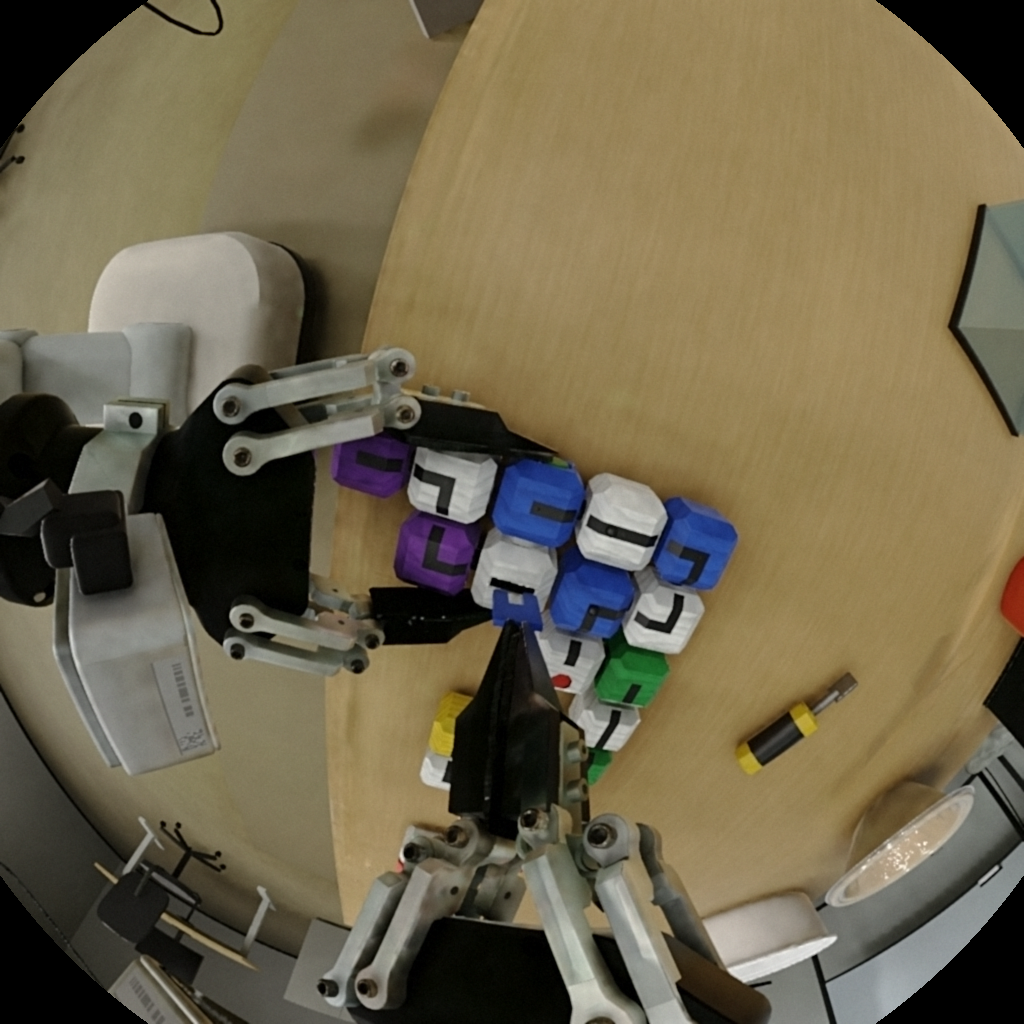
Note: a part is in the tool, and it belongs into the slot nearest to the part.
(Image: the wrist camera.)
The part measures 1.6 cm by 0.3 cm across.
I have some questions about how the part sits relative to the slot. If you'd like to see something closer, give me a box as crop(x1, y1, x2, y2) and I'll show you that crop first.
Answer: crop(460, 550, 560, 650)
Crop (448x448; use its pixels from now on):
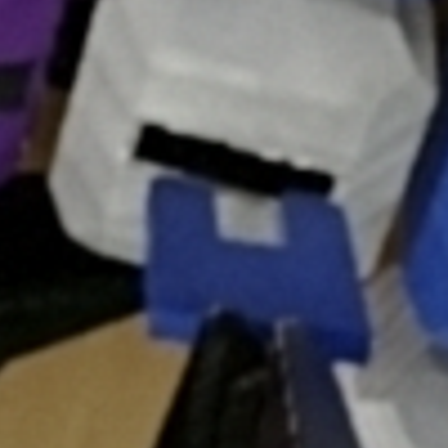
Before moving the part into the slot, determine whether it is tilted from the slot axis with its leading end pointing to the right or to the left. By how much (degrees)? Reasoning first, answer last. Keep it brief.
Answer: Leading end at [242, 190]
20 mm back along its center line: [260, 322]
If it were straight, that would be at [224, 325]
The difference has a component of 35.3 px to the right
At about 13.96 px/mm, that's 35.3 / 13.96 = 2.5 mm
Its tail end leans asin(2.5 / 20) = 7° that way, so its leading end points to the left
=> 7° left
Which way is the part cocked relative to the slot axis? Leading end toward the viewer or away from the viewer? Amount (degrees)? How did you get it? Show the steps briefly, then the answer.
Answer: If it were straight, the part would be seen about 30° from end-on
It's seen about 29° from end-on
Its tail end leans 30 - 29 = 1° toward the viewer, so its leading end points away from the viewer
=> 1° away
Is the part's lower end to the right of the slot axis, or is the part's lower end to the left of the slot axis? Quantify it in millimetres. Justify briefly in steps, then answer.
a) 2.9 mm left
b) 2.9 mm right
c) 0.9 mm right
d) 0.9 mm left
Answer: Leading end at [242, 190], slot at [234, 170]
Gap along the axis ≈ 3.0 mm
Pushed straight in, it lands at [245, 172]
Its miss has a component of 11.0 px to the right
Scale that way ≈ 12.17 px/mm
Offset = 11.0 / 12.17 = 0.9 mm
=> c
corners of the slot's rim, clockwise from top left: [142, 122], [339, 178], [325, 216], [130, 162]
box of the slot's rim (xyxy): [130, 122, 339, 216]
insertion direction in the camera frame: [0.07, -0.32, 0.94]
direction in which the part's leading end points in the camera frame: [-0.06, -0.31, 0.95]
